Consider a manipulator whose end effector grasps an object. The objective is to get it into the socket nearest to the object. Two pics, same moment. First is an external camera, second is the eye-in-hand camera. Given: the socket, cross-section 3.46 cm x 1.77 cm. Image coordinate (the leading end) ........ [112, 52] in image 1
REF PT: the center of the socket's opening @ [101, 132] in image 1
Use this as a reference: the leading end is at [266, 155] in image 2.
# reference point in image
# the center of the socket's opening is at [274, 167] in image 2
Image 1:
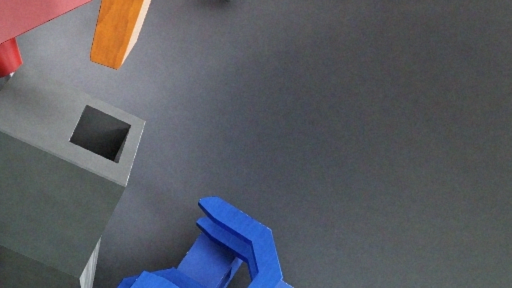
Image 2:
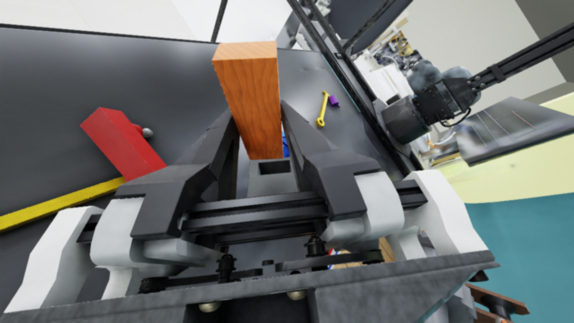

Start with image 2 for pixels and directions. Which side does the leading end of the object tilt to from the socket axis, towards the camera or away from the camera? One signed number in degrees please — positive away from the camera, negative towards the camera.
8.5
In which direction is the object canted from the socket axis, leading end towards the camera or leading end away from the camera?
away
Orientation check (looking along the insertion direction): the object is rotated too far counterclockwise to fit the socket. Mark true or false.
False
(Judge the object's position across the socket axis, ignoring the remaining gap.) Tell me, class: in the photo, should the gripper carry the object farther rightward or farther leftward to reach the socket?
It should carry it farther rightward.
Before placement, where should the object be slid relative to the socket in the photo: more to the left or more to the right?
It should be slid more to the right.
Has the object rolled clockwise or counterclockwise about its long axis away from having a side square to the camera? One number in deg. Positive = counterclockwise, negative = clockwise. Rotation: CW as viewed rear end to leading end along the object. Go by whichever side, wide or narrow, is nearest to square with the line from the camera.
-10.0
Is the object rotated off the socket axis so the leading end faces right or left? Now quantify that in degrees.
right, 1.0°
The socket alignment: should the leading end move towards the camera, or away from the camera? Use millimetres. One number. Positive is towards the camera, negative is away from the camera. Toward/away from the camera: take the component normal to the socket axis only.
-7.7
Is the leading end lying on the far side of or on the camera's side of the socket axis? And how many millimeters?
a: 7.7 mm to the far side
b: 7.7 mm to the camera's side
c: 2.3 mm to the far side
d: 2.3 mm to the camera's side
b
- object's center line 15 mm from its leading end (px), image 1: [124, 11]
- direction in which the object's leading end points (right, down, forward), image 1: [-0.32, 0.88, 0.36]
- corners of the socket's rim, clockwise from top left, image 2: [258, 162], [289, 160], [291, 172], [257, 175]
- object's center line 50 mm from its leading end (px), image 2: [257, 110]
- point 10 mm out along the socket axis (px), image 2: [273, 160]
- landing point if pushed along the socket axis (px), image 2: [269, 173]
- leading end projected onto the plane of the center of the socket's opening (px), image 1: [82, 117]
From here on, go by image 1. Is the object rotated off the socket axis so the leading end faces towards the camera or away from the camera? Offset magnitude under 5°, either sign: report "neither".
neither
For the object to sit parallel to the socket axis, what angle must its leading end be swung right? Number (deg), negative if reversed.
-8.6
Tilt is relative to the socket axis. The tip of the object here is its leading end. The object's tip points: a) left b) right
b
